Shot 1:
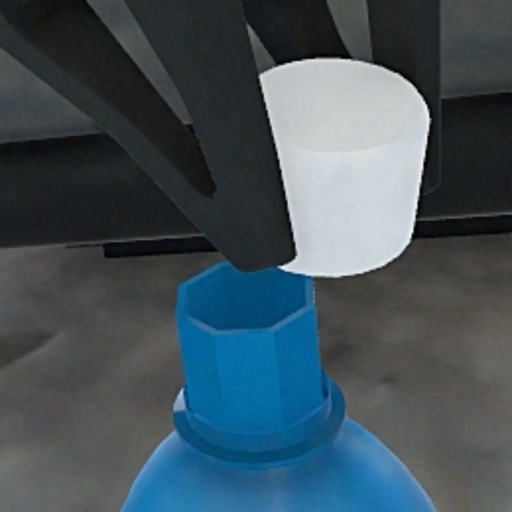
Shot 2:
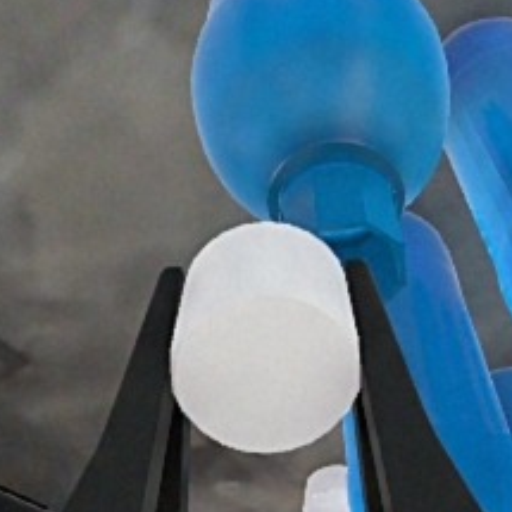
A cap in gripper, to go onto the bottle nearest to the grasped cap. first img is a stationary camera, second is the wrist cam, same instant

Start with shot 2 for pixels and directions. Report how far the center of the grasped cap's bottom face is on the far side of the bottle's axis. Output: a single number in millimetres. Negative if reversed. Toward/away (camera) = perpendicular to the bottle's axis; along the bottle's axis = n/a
-3.2
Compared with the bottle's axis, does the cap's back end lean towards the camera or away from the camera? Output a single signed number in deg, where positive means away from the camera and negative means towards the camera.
-12
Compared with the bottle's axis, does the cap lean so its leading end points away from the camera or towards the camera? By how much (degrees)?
12 degrees away
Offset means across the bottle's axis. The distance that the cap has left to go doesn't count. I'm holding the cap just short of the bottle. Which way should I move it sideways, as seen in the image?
Right.
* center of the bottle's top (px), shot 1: [244, 295]
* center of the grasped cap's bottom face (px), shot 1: [320, 219]
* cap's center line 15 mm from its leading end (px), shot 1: [326, 148]
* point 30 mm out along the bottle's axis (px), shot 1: [226, 141]
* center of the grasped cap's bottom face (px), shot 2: [266, 297]
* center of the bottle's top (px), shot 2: [346, 271]
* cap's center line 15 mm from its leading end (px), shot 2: [266, 343]
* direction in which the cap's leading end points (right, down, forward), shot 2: [-0.03, -0.27, 0.96]
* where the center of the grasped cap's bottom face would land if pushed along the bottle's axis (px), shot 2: [266, 265]
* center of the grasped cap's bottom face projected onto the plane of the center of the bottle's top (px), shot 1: [323, 265]
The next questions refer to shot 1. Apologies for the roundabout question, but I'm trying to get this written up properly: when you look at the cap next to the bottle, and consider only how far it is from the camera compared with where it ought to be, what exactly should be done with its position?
Move it closer to the camera
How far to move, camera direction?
7.9 mm toward the camera.
